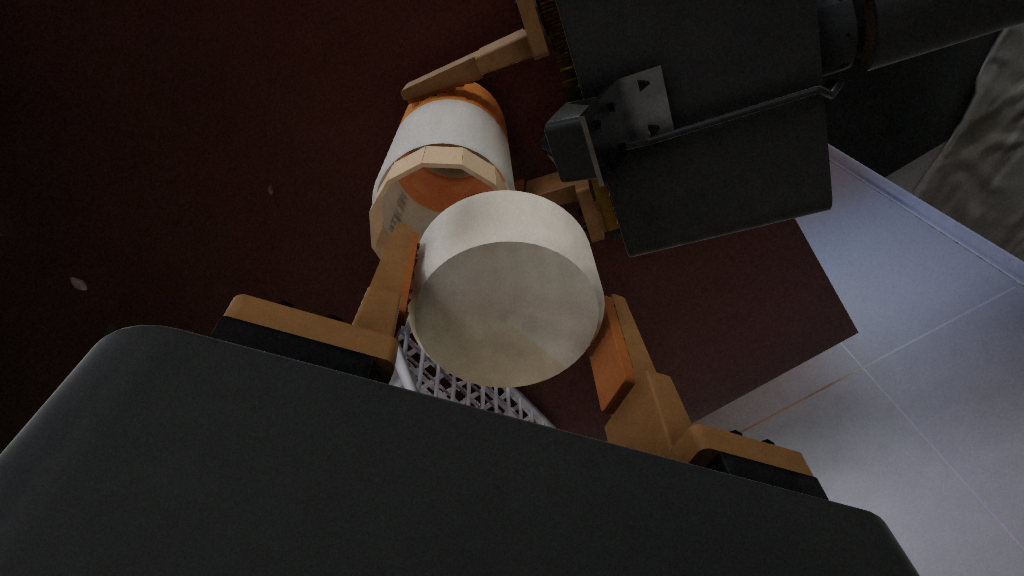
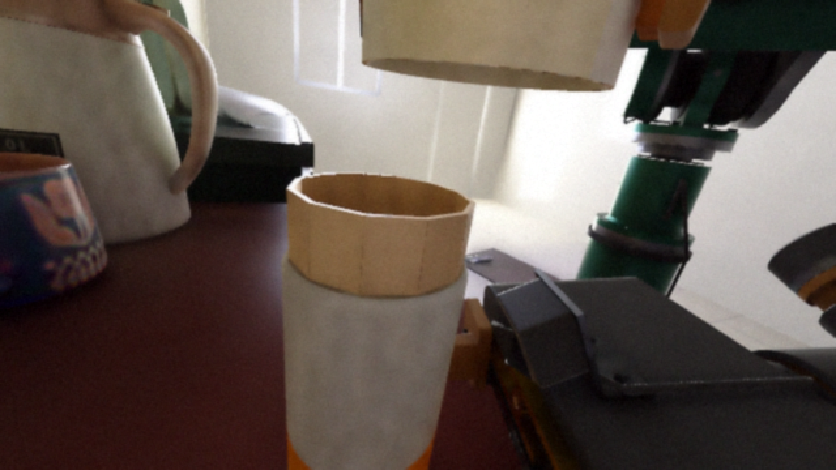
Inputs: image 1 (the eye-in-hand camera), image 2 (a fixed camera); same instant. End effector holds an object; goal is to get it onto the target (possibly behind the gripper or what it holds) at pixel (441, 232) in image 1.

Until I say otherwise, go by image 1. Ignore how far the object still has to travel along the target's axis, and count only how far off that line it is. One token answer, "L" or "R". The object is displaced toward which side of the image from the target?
R
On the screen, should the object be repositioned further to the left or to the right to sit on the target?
It should be repositioned further to the left.
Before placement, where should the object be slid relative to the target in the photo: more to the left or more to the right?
It should be slid more to the left.
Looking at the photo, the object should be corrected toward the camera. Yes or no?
No
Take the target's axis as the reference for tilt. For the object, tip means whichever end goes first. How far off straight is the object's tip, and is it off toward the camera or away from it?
5°, toward the camera
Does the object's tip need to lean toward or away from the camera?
It needs to lean away from the camera.
